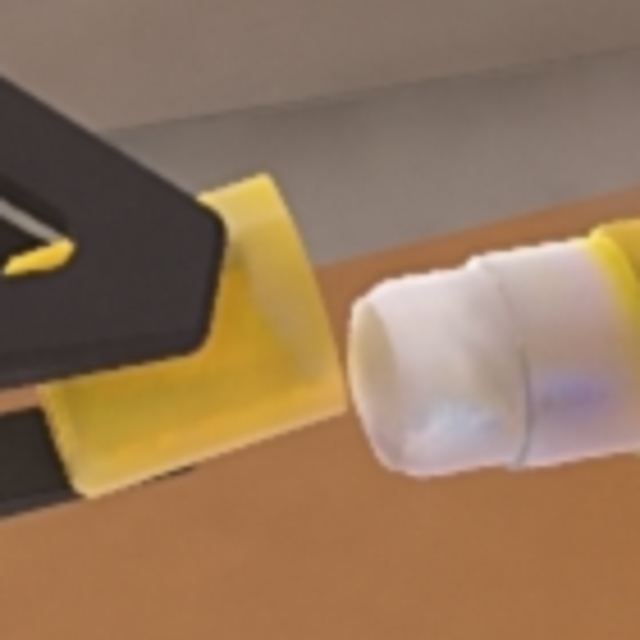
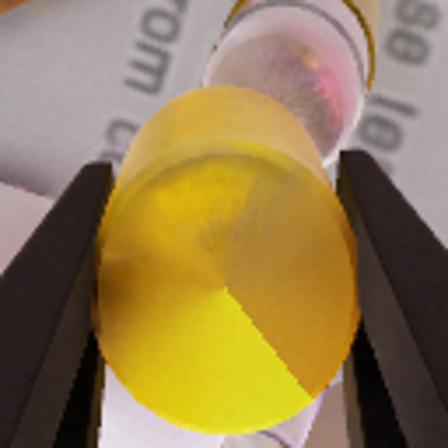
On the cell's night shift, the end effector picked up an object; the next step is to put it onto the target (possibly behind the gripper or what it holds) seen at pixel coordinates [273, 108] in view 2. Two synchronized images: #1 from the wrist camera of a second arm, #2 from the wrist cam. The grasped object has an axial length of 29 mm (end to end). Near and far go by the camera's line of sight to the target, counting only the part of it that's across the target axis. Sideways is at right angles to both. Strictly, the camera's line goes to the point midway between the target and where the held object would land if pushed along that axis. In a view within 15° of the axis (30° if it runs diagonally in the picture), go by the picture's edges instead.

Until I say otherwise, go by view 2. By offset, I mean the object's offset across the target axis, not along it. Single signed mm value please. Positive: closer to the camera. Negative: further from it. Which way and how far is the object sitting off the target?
-11
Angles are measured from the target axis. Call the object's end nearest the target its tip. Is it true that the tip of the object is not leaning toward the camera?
Yes
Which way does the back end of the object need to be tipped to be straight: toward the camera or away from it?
The back end needs to be tipped away from the camera.
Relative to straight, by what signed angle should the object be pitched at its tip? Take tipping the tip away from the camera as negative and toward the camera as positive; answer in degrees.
+9°
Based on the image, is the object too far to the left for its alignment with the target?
Yes
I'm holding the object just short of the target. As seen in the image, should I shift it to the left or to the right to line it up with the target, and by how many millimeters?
To the right, 1 mm
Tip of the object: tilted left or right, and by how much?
Left by 8°
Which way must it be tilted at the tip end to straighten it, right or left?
right
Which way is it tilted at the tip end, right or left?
left
